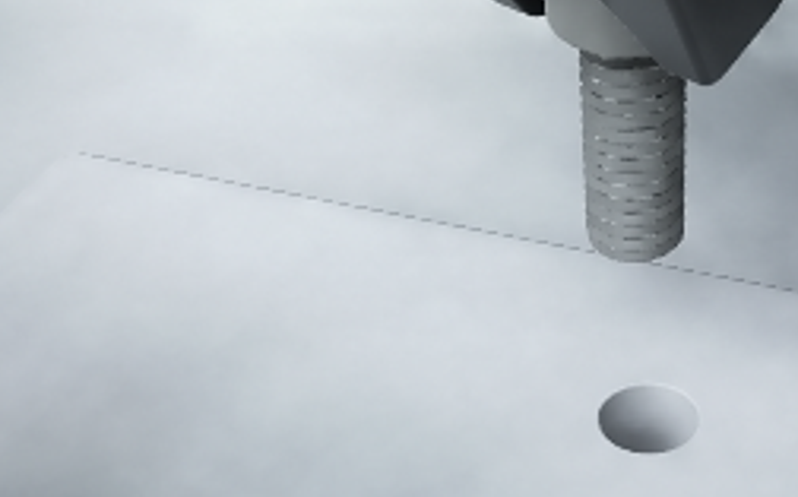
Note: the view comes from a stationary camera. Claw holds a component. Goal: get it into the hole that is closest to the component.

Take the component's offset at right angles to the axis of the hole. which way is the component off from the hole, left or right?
left
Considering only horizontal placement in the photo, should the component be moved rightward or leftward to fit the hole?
It should be moved rightward.
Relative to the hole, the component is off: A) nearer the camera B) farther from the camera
B
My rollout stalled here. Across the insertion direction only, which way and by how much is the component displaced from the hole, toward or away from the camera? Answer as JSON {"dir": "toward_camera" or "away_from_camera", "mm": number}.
{"dir": "away_from_camera", "mm": 2}
